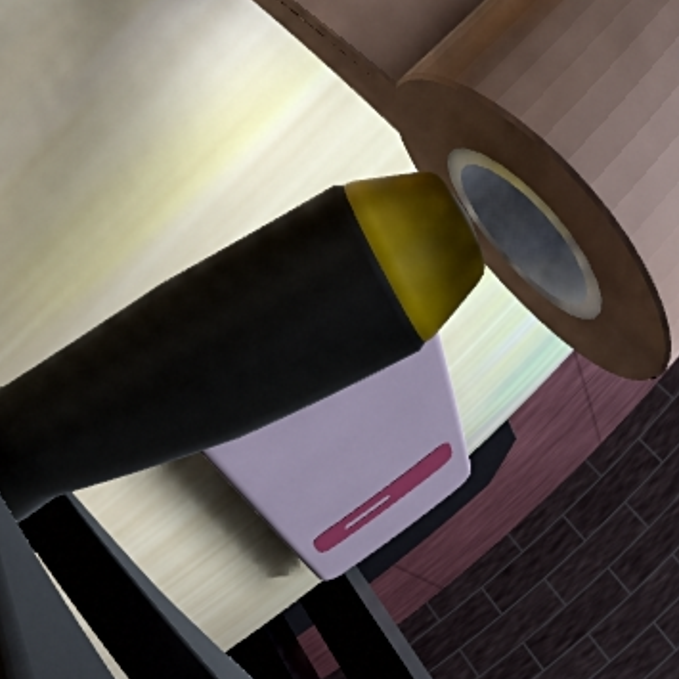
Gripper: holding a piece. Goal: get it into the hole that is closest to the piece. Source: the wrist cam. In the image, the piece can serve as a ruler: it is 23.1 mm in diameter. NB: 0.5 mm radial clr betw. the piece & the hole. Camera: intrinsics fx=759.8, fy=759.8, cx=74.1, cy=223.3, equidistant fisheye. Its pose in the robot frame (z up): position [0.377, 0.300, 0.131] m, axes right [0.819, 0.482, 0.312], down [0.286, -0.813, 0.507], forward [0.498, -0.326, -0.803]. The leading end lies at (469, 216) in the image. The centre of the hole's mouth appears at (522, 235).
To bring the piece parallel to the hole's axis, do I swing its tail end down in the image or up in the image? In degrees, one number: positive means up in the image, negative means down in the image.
-14

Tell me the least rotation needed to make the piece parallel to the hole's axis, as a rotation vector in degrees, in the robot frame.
[-17, 7, -2]

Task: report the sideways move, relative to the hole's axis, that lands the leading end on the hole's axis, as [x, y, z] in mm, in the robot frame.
[9.3, -3.6, 1.4]

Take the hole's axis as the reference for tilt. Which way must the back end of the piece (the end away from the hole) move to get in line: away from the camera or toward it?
Toward it

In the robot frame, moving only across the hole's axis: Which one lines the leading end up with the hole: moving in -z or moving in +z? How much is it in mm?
1 mm +z

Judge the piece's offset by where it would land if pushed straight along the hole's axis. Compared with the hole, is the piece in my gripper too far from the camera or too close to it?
It's too close to the camera.

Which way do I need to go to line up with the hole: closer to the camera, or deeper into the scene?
Deeper into the scene.

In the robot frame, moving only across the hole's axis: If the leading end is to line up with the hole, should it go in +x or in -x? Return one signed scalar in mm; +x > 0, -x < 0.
9

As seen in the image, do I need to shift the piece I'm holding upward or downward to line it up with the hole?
downward

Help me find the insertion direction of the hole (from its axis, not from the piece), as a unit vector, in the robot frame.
[0.36, 0.93, 0.00]

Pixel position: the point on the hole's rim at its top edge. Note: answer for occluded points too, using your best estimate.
(462, 168)

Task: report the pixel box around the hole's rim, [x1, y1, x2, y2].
[460, 164, 586, 304]

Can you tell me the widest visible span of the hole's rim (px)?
180

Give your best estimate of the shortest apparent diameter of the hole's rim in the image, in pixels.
55

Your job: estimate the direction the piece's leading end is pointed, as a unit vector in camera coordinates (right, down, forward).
[0.79, -0.48, -0.39]

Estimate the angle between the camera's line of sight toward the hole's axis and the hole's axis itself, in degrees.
72

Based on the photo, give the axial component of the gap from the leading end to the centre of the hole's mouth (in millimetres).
6

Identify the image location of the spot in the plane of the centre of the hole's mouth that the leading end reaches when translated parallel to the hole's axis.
(501, 184)

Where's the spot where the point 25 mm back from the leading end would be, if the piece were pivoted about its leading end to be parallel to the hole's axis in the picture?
(318, 352)

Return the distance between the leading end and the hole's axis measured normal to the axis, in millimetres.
10
